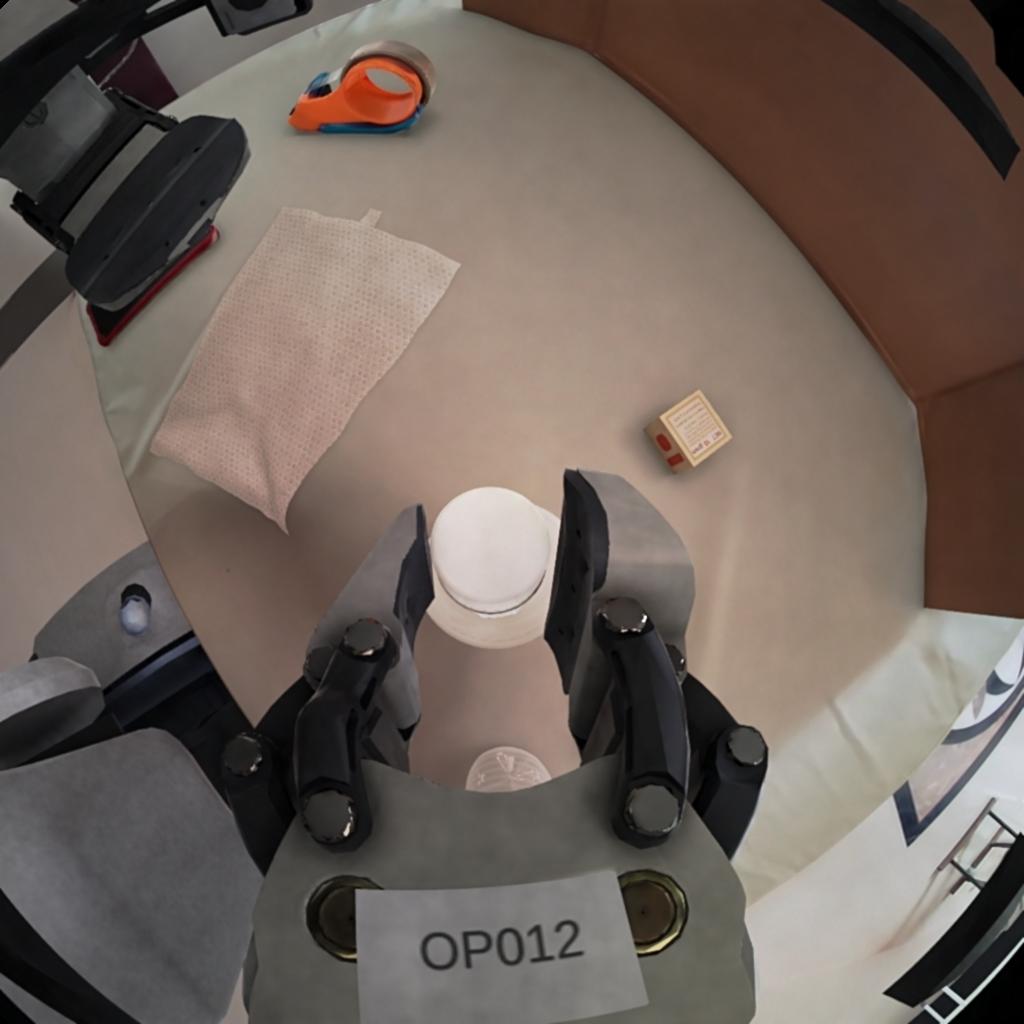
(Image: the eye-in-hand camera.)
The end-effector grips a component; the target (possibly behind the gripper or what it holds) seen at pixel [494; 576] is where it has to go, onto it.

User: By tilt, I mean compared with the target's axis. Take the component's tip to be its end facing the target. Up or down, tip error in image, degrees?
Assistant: Down 13.4°

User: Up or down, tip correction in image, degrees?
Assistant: Up 13.4°

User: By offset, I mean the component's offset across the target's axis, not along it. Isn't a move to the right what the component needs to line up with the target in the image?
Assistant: Yes

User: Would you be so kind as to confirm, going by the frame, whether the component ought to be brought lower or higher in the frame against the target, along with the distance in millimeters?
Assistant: Lower, 5.2 mm
